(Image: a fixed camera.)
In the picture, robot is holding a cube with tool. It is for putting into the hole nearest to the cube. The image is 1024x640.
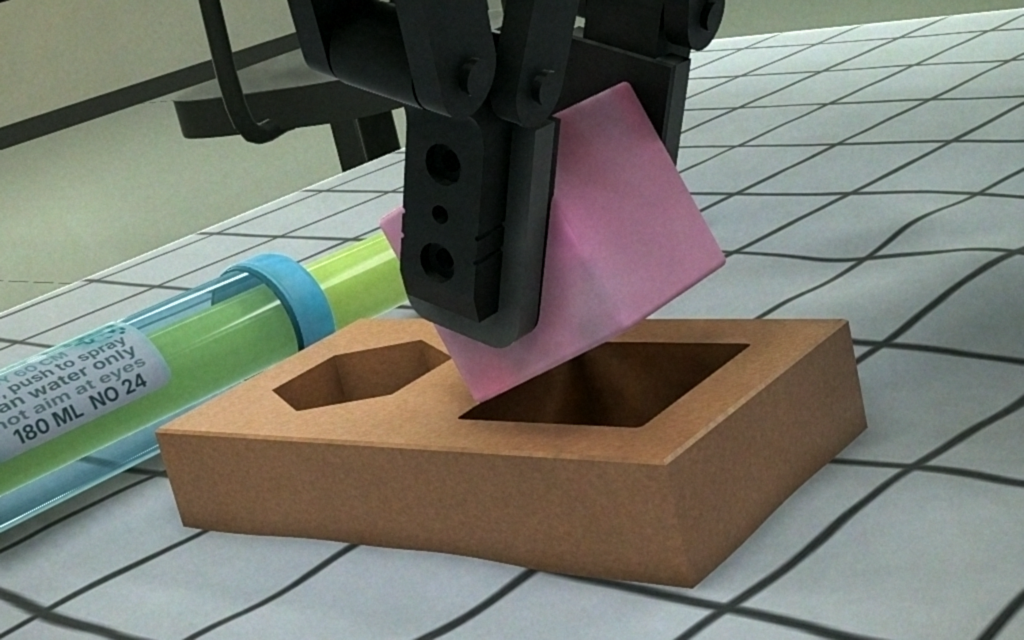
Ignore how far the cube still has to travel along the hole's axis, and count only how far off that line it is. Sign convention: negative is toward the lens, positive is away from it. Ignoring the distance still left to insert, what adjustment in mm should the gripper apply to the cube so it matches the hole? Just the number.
1.0
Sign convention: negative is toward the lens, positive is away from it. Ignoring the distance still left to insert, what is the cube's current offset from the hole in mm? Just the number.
-1.0
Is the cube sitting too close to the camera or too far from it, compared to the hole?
Too close
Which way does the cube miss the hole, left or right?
right
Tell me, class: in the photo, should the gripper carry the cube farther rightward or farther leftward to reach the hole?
It should carry it farther leftward.
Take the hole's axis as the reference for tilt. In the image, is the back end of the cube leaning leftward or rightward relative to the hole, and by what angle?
Leftward, 16.7°
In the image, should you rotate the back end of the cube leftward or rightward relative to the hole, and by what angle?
Rightward, 16.7°
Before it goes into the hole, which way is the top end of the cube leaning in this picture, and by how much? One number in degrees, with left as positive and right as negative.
16.7°
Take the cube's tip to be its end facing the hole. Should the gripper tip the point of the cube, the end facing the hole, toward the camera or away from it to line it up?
Away from it
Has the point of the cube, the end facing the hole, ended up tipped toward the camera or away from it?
Toward the camera
